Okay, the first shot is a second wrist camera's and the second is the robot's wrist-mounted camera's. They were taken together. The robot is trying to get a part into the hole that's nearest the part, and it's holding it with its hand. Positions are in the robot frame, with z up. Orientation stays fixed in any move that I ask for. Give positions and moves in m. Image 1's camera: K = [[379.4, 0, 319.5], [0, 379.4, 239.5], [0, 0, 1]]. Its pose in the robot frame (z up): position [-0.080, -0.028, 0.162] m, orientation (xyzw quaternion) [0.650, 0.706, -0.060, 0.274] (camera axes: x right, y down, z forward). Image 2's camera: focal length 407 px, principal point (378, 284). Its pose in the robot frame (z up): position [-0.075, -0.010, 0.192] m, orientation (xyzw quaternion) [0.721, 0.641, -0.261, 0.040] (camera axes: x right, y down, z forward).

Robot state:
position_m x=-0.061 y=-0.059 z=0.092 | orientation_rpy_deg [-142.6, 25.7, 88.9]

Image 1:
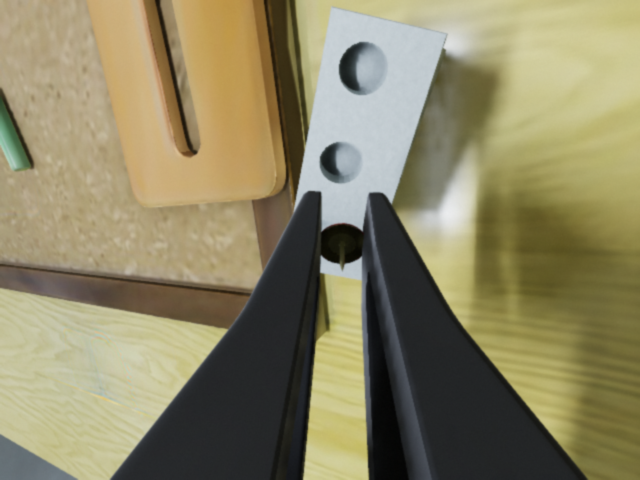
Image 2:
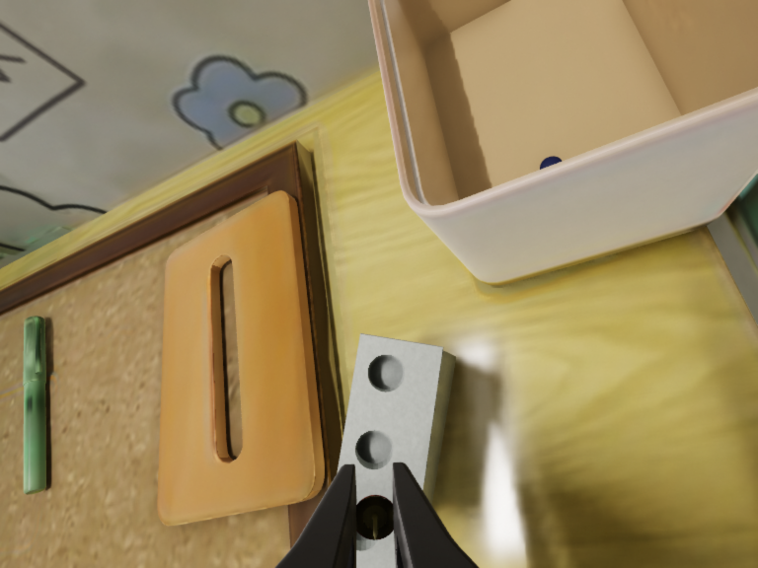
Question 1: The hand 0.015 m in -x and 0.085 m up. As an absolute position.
x=-0.076 y=-0.059 z=0.177

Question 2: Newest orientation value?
[-142.6, 25.7, 88.9]

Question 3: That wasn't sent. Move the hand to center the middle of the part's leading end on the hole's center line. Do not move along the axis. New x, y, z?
x=-0.067 y=-0.058 z=0.093
